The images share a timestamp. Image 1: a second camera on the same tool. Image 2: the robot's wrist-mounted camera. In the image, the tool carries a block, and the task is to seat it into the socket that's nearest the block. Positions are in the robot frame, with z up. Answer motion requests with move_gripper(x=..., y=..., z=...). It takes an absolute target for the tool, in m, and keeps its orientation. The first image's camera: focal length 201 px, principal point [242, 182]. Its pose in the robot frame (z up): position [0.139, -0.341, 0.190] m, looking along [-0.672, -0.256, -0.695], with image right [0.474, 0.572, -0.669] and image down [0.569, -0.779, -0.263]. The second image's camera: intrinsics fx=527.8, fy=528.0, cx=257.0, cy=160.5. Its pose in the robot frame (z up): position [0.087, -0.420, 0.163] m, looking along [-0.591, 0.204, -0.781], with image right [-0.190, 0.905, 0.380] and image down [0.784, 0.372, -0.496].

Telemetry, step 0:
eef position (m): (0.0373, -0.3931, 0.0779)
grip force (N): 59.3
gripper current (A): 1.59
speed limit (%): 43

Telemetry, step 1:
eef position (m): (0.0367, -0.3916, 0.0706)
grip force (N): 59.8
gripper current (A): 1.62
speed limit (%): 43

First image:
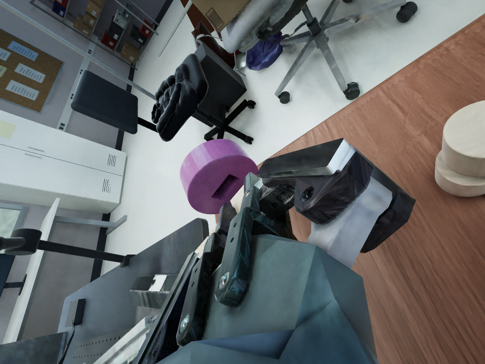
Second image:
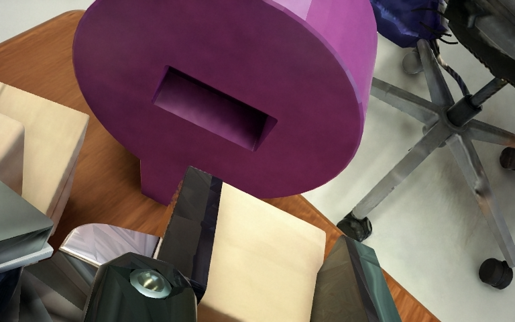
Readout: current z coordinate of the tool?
0.0706 m
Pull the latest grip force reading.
59.8 N
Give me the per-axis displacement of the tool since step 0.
(-0.0006, 0.0015, -0.0073)
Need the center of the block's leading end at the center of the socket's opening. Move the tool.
move_gripper(x=0.0079, y=-0.4081, z=0.0661)
